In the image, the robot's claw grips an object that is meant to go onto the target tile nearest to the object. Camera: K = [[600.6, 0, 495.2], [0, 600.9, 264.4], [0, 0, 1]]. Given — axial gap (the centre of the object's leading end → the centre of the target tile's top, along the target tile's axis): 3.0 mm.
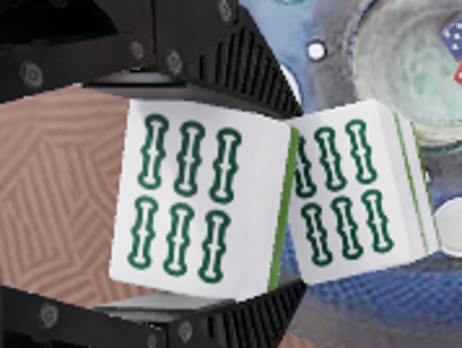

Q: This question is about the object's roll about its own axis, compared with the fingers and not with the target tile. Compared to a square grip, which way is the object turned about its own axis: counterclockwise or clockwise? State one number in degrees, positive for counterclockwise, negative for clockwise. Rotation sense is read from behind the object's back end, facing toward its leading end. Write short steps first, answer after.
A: Across its leading end, its midline runs from (220, 281) to (243, 116)
Square in the fingers, that would run from (234, 283) to (229, 115)
So it's rolled about 10° clockwise
Answer: -10
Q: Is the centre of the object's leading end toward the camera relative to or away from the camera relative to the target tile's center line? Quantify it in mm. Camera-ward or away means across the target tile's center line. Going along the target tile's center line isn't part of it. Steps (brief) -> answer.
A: Leading end at (232, 200), target tile at (338, 193)
Gap along the axis ≈ 3.0 mm
Pushed straight on, it lands at (237, 200)
Its miss has a component of 101.3 px away from the camera
Scale that way ≈ 3.23 px/mm
Offset = 101.3 / 3.23 = 31.4 mm
Answer: Away, 31.4 mm
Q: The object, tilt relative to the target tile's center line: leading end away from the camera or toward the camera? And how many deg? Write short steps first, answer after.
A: Leading end at (232, 200)
20 mm back along its center line: (194, 199)
If it were straight, that would be at (192, 199)
The difference has a component of 1.6 px toward the camera
At about 3.61 px/mm, that's 1.6 / 3.61 = 0.4 mm
Its back end leans asin(0.4 / 20) = 1° that way, so its leading end points away from the camera
Answer: Away, 1°
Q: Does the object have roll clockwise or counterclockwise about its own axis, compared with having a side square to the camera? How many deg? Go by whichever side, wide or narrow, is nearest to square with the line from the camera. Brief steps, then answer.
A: Across its leading end, its midline runs from (220, 281) to (243, 116)
Square to the camera, that would run from (234, 283) to (229, 115)
So it's rolled about 10° clockwise
Answer: Clockwise, 10°
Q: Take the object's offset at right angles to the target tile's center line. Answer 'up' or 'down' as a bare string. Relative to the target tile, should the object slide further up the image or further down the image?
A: up
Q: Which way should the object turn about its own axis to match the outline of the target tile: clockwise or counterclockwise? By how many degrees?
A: Counterclockwise, 23°
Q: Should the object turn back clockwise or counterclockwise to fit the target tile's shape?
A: counterclockwise
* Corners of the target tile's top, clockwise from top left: (262, 124), (376, 96), (414, 262), (301, 286)
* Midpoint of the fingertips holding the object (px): (269, 201)
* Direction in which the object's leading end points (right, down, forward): [0.06, -0.10, 0.99]
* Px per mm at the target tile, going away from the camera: 3.3
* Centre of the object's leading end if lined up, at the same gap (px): (334, 193)
